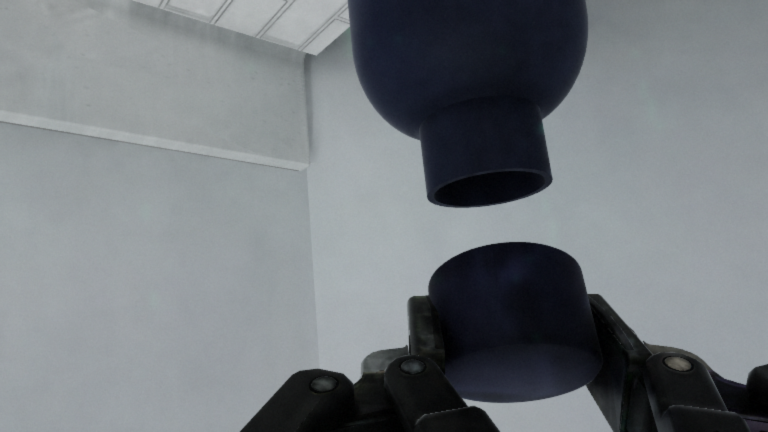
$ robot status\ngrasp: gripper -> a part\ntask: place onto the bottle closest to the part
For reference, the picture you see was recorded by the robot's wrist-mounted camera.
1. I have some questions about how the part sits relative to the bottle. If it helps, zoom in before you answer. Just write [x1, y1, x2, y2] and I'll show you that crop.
[330, 82, 680, 432]
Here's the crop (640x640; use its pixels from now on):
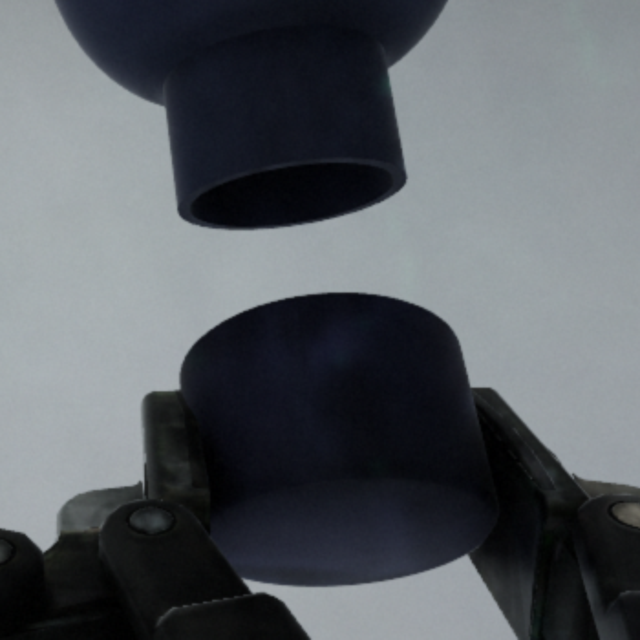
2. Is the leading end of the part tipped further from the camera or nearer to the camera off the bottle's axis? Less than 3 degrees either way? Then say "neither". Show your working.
If it were straight, the part would be seen about 83° from end-on
It's seen about 61° from end-on
Its rear end leans 83 - 61 = 22° nearer to the camera, so its leading end points further from the camera
=> further
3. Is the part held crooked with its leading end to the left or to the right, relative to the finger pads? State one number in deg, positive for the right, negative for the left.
0
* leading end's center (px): x=317, y=365
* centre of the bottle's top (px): x=290, y=197
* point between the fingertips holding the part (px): x=313, y=441
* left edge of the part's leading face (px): x=181, y=382
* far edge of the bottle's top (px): x=294, y=226
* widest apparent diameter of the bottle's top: 231 px
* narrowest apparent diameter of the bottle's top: 63 px
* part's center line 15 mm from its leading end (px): x=330, y=455
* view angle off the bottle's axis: 74 degrees
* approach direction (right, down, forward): [-0.10, -0.96, 0.25]
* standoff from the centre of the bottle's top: 27.3 mm
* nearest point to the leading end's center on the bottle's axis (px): x=315, y=366
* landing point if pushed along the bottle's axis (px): x=291, y=197
